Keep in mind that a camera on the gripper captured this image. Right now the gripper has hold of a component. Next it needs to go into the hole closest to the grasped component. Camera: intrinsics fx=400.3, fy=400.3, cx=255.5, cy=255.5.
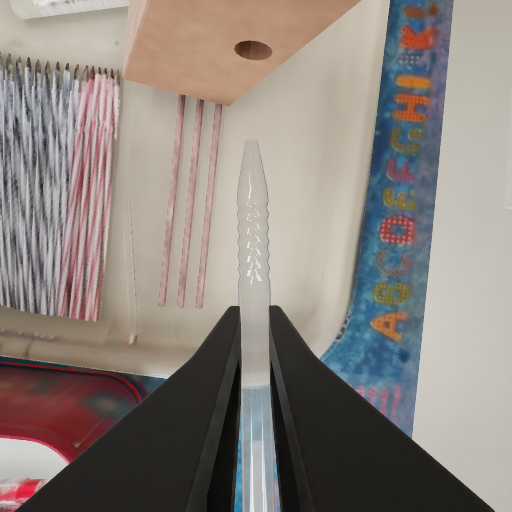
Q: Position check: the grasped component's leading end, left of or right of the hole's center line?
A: right

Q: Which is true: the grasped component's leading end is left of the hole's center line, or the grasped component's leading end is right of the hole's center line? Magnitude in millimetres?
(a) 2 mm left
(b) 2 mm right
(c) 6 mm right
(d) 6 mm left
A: b

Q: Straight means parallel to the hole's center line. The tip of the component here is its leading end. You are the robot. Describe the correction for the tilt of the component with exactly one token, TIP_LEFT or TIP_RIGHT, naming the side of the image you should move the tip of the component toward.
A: TIP_RIGHT

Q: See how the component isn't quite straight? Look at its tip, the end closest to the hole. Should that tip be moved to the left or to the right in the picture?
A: Right

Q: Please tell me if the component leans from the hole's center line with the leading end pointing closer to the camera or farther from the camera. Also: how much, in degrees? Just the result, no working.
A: farther, 1°

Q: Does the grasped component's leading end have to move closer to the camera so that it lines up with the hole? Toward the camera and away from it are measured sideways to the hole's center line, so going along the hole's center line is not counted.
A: no

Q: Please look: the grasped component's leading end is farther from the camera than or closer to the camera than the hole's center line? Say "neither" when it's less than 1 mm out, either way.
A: closer

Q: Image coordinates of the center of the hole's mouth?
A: (253, 50)

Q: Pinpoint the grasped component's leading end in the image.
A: (251, 140)

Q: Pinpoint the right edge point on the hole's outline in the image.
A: (272, 53)

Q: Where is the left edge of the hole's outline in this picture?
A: (233, 48)

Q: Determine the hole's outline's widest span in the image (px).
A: 38 px

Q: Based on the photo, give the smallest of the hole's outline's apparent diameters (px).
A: 19 px

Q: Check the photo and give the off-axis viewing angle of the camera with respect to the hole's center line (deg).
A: 64°

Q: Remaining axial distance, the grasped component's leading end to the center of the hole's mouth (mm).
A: 28 mm

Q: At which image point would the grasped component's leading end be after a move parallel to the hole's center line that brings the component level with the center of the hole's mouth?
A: (260, 44)

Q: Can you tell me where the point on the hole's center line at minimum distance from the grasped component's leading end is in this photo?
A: (244, 143)
